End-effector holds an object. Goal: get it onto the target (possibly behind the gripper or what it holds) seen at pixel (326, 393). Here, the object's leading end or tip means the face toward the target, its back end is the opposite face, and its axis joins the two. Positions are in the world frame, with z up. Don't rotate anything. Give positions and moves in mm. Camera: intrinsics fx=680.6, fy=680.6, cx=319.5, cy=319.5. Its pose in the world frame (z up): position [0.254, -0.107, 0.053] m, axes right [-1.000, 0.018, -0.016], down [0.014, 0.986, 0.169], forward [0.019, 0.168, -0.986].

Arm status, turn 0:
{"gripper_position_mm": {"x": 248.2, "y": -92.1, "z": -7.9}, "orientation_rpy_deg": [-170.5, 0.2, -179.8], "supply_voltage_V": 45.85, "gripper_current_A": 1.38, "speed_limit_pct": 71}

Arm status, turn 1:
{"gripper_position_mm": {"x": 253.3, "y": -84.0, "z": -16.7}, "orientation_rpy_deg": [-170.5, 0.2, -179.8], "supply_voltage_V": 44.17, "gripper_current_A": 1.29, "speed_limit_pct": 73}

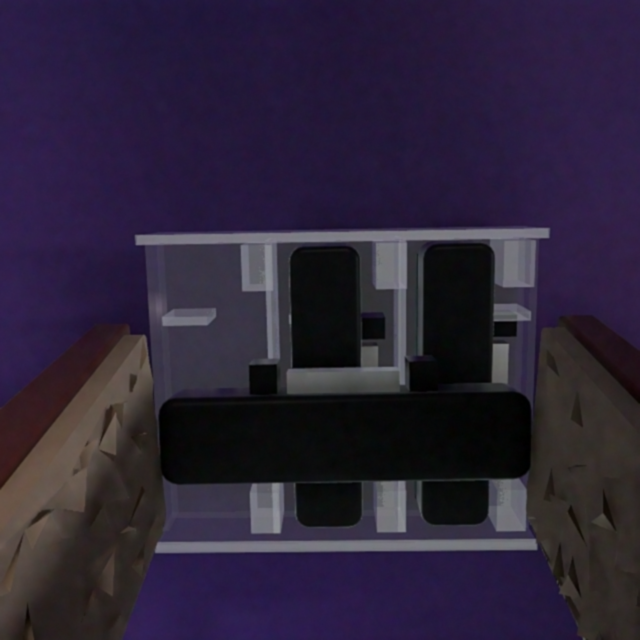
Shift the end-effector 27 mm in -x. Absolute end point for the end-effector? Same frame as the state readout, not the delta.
{"x": 226.3, "y": -84.0, "z": -16.7}

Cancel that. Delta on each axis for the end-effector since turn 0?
{"x": 5.1, "y": 8.1, "z": -8.8}

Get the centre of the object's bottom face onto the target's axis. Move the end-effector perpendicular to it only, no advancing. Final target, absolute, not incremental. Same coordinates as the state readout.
{"x": 255.3, "y": -82.4, "z": -16.7}
